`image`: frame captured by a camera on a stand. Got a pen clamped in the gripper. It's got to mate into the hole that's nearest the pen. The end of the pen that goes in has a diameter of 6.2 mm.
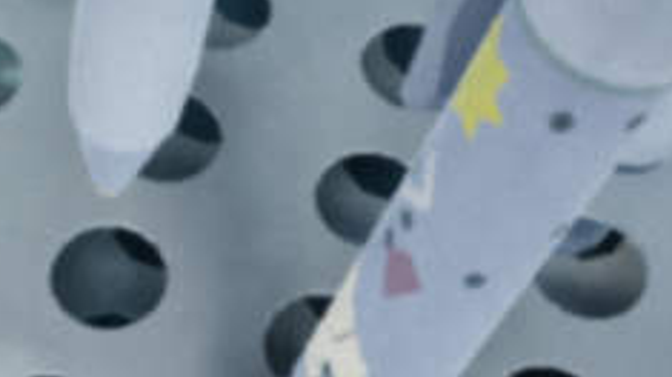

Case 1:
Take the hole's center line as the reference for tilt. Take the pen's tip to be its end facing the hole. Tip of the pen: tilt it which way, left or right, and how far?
7.0° to the right
